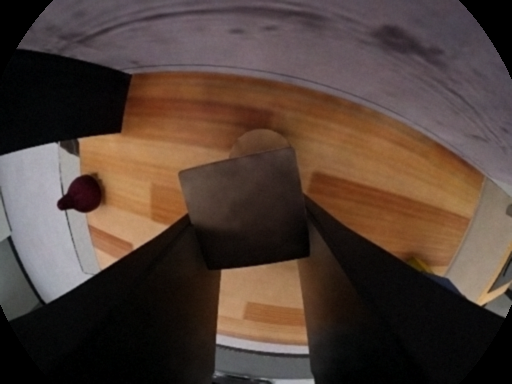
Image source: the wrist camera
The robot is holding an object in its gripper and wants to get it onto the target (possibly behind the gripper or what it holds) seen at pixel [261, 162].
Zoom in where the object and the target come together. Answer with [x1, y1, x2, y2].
[110, 50, 330, 270]
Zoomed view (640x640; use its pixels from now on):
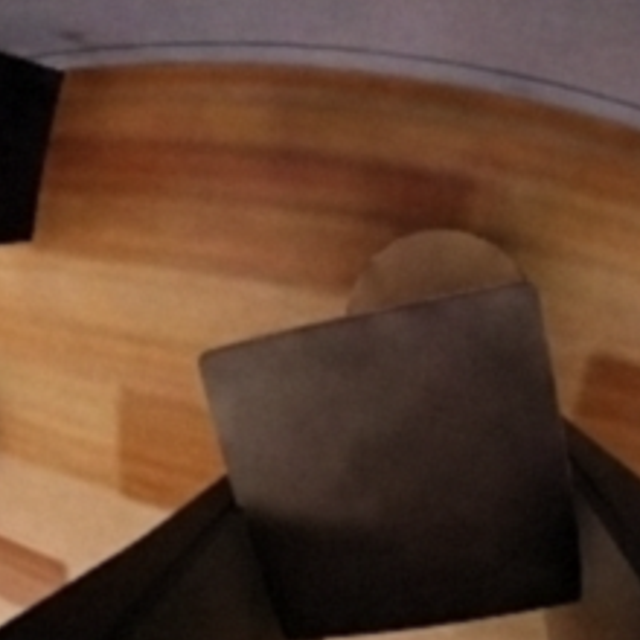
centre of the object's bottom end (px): (407,443)
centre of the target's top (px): (441,327)
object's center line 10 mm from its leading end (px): (398,476)
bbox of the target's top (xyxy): [345, 228, 539, 421]
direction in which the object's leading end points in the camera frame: [0.05, -0.23, 0.97]
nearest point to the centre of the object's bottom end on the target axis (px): (430,369)
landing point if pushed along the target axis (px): (425,380)
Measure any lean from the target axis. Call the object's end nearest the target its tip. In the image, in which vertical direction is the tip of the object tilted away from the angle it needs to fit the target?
Down
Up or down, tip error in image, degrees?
Down 5°
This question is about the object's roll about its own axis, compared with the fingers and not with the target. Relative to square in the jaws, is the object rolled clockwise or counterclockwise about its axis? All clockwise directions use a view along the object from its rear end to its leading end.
counterclockwise
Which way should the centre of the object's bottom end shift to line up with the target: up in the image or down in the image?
up
